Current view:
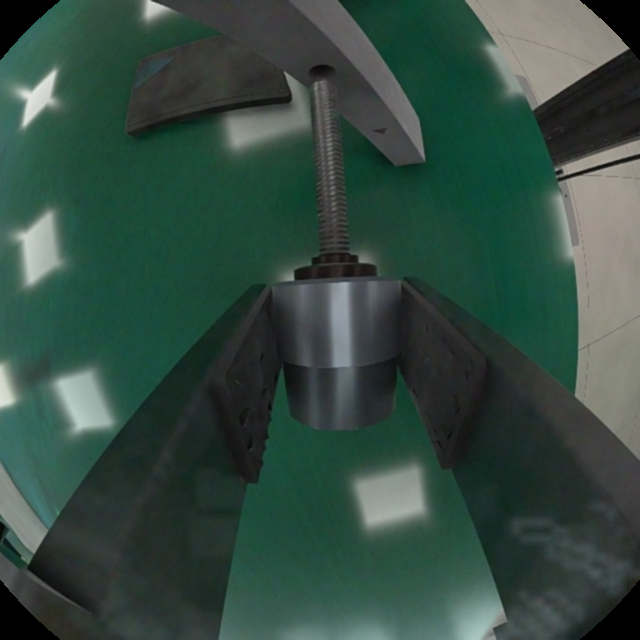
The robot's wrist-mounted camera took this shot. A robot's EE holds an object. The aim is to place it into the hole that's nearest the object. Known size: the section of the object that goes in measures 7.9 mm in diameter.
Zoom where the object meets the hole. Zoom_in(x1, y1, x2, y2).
zoom_in(230, 20, 410, 200)
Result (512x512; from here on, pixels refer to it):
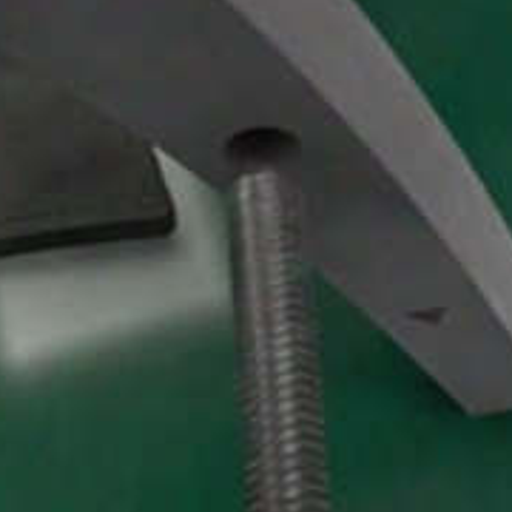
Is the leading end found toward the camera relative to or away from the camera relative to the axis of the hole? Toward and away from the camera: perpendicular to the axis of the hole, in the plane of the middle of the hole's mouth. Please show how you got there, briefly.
Leading end at (264, 195), hole at (262, 149)
Gap along the axis ≈ 9.6 mm
Pushed straight in, it lands at (259, 132)
Its miss has a component of 17.0 px toward the camera
Scale that way ≈ 5.2 px/mm
Offset = 17.0 / 5.2 = 3.3 mm
Answer: Toward
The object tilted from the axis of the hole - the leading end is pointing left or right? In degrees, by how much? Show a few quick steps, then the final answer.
Leading end at (264, 195)
30 mm back along its center line: (283, 438)
If it were straight, that would be at (280, 445)
The difference has a component of 3.1 px right
At about 10.77 px/mm, that's 3.1 / 10.77 = 0.3 mm
Its back end leans asin(0.3 / 30) = 1° that way, so its leading end points left
Answer: Left, 1 deg
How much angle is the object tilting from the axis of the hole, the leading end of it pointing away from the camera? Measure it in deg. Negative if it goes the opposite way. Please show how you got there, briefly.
If it were straight, the object would be seen about 54° from end-on
It's seen about 50° from end-on
Its back end leans 54 - 50 = 4° toward the camera, so its leading end points away from the camera
Answer: 4
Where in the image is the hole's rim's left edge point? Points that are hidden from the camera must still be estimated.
(222, 152)
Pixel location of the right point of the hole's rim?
(301, 147)
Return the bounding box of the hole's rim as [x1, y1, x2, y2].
[222, 126, 301, 170]
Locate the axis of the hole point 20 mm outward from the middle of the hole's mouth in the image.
(272, 287)
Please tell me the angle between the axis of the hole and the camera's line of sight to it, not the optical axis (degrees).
50 deg
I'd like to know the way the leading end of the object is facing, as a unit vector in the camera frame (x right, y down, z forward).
[-0.06, -0.99, -0.12]
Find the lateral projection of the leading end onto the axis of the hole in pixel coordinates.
(266, 211)
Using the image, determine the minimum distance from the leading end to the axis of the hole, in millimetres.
3.3 mm
